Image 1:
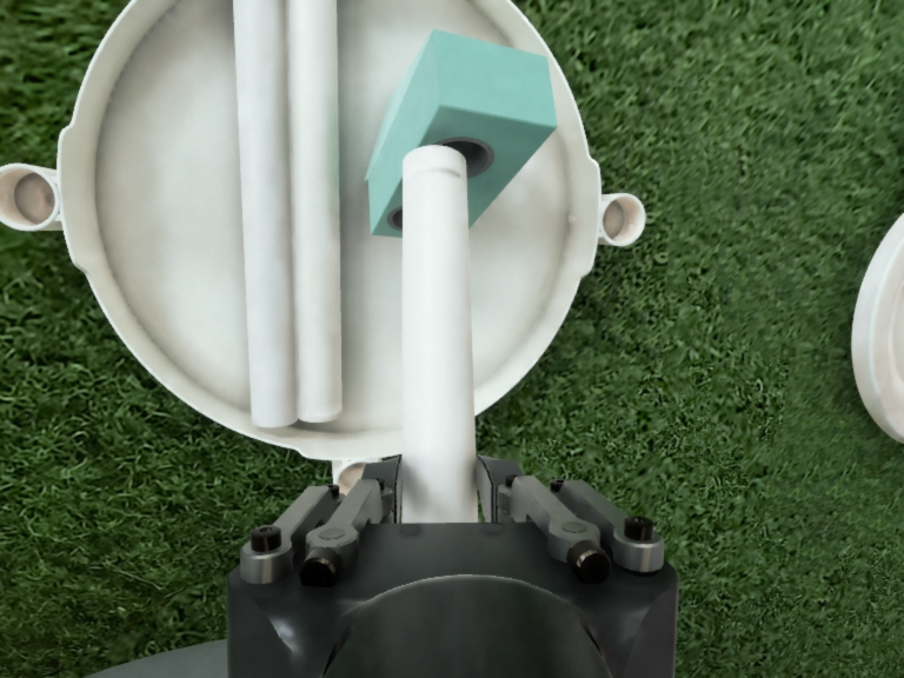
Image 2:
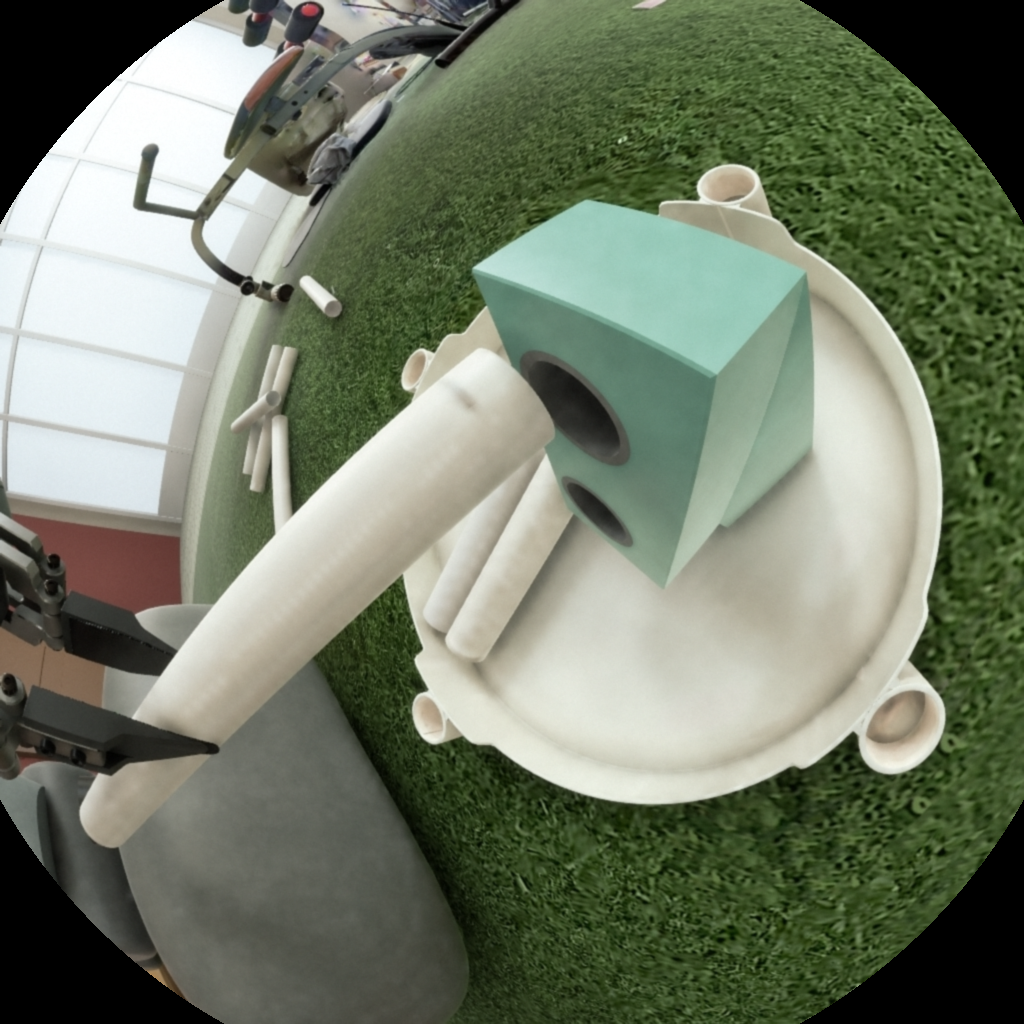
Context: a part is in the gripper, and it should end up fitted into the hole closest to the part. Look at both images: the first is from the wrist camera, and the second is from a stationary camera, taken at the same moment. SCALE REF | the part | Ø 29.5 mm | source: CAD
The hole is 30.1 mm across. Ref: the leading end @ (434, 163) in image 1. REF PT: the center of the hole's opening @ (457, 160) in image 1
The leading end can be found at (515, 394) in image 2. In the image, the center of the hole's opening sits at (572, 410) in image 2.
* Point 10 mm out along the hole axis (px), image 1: (458, 178)
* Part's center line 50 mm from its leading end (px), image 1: (436, 263)
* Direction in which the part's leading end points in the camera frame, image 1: [-0.02, -0.96, 0.27]
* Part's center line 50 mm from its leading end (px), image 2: (364, 527)
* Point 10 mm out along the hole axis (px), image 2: (543, 437)
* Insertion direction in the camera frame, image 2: [0.71, -0.69, 0.10]
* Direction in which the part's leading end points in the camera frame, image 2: [0.74, -0.67, 0.06]
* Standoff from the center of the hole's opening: 6.2 mm
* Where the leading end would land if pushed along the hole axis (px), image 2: (532, 378)
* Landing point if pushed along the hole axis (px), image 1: (433, 152)
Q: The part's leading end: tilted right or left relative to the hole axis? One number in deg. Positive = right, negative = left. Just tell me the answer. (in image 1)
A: 3
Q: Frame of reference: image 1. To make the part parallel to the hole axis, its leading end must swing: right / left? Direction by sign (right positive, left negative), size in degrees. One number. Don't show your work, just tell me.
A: -3
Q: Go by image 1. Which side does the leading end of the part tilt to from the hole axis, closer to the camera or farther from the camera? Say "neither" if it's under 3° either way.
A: neither
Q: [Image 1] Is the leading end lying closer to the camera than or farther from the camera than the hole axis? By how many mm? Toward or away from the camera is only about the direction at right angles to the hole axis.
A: Closer, 8.3 mm
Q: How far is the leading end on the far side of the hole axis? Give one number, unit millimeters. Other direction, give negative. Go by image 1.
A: -8.3
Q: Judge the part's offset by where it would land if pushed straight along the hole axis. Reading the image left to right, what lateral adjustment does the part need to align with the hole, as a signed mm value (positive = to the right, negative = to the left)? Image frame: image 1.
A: +10.8 mm
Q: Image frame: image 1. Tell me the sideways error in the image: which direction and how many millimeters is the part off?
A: Left, 10.8 mm
